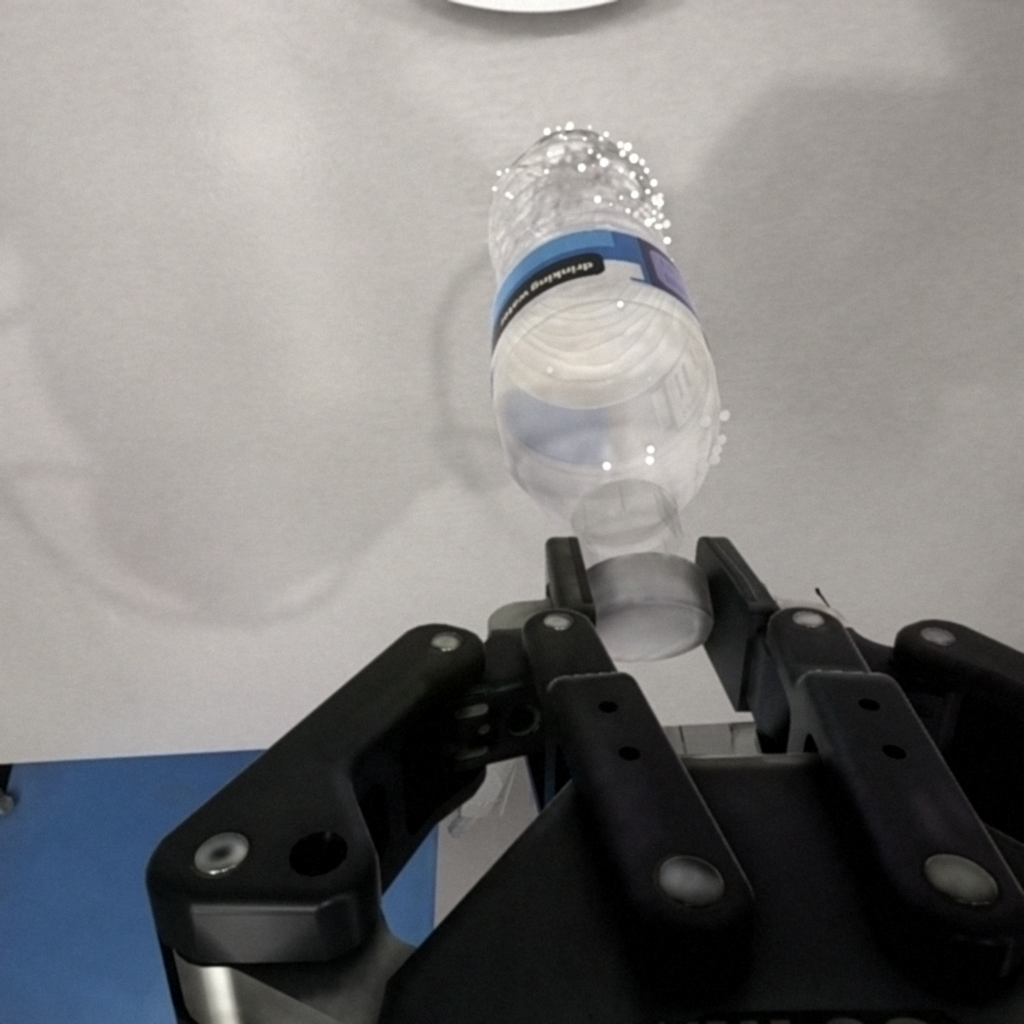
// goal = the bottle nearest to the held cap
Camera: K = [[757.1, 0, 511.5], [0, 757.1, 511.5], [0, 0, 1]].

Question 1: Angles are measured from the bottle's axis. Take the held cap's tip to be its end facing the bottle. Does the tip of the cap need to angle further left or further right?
Further left
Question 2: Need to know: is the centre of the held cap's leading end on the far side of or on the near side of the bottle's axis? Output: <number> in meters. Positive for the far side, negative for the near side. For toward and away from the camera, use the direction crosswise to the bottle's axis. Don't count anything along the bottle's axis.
0.004
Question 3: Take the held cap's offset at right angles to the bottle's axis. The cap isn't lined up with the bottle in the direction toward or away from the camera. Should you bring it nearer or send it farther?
Nearer
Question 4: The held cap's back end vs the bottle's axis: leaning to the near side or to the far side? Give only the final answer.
far side
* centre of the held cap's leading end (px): (638, 586)
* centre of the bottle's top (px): (629, 547)
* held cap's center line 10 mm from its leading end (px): (643, 627)
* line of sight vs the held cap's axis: 61 deg
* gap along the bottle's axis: 0.008 m
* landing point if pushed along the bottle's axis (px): (633, 560)
